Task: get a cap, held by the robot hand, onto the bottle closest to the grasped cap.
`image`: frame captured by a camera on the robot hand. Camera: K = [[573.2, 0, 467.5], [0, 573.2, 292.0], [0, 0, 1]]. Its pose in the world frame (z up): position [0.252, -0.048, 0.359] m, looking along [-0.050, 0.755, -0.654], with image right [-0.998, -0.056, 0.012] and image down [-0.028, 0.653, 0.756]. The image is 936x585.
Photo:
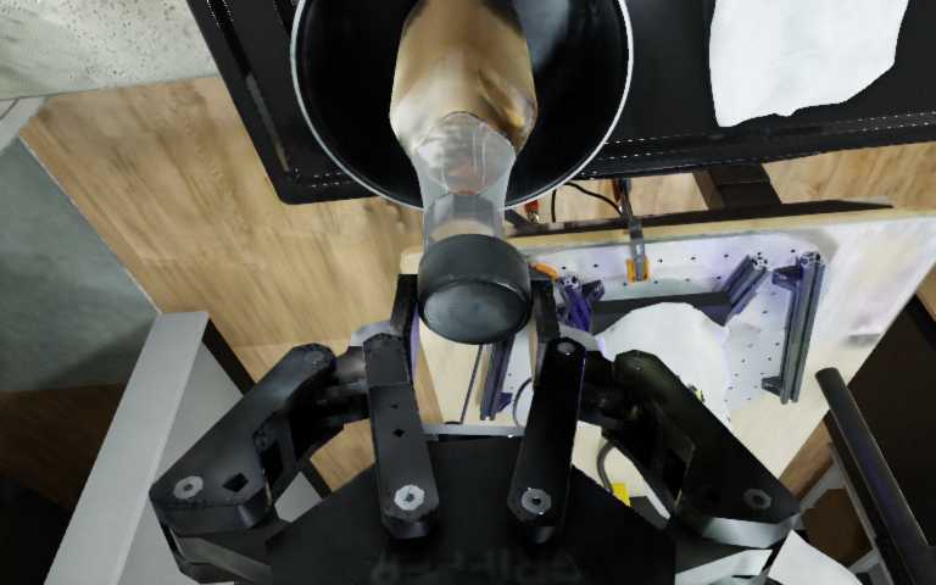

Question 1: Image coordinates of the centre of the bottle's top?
(463, 248)
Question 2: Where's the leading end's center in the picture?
(473, 271)
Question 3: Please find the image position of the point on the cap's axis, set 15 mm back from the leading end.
(474, 304)
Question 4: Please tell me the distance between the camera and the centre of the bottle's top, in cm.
24.3 cm
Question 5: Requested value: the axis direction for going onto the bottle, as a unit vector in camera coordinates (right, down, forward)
[-0.01, -0.76, 0.65]
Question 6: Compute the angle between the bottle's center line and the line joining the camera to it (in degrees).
45°
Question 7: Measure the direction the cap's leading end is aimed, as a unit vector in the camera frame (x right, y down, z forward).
[-0.01, -0.76, 0.64]
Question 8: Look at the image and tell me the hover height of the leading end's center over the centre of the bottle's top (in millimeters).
32.2 mm
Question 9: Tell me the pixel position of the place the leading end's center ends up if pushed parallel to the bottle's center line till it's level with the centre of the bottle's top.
(472, 212)
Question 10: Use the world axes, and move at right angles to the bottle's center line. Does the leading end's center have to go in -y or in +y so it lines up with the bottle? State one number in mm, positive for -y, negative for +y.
-20.4
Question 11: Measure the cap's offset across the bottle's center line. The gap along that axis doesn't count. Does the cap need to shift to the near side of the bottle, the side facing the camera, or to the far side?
far
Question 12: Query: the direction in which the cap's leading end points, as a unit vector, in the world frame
[0.00, -0.01, -1.00]
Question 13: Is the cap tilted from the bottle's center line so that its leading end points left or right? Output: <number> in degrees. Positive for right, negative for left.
0
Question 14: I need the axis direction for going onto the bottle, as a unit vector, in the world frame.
[0.00, 0.00, -1.00]
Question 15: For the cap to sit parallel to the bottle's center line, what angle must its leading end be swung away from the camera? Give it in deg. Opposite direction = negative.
1
